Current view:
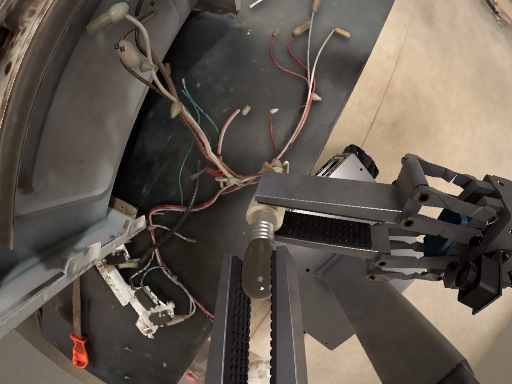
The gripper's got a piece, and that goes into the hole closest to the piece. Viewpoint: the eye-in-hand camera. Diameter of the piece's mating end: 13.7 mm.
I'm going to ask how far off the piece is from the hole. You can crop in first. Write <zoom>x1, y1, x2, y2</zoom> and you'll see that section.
<zoom>180, 150, 330, 300</zoom>
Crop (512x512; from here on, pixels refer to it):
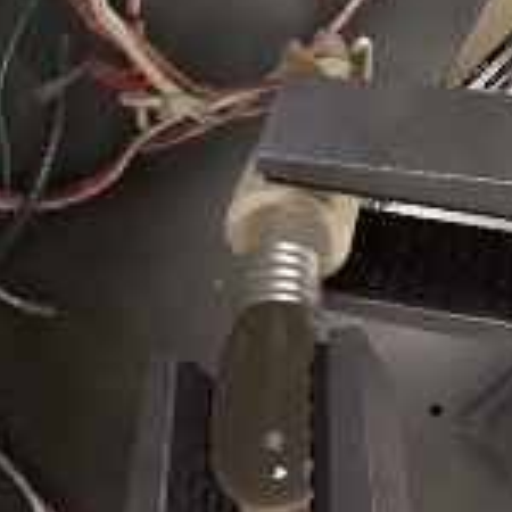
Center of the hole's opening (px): (285, 239)
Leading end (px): (280, 241)
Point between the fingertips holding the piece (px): (275, 391)
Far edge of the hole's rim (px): (276, 269)
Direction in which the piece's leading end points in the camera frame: [0.05, -0.71, 0.70]
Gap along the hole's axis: 2 mm
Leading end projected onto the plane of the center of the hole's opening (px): (283, 231)

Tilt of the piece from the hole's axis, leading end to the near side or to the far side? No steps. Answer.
Near side

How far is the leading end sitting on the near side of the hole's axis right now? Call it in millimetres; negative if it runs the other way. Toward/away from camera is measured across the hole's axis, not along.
+2

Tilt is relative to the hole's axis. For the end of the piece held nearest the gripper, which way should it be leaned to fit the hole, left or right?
left
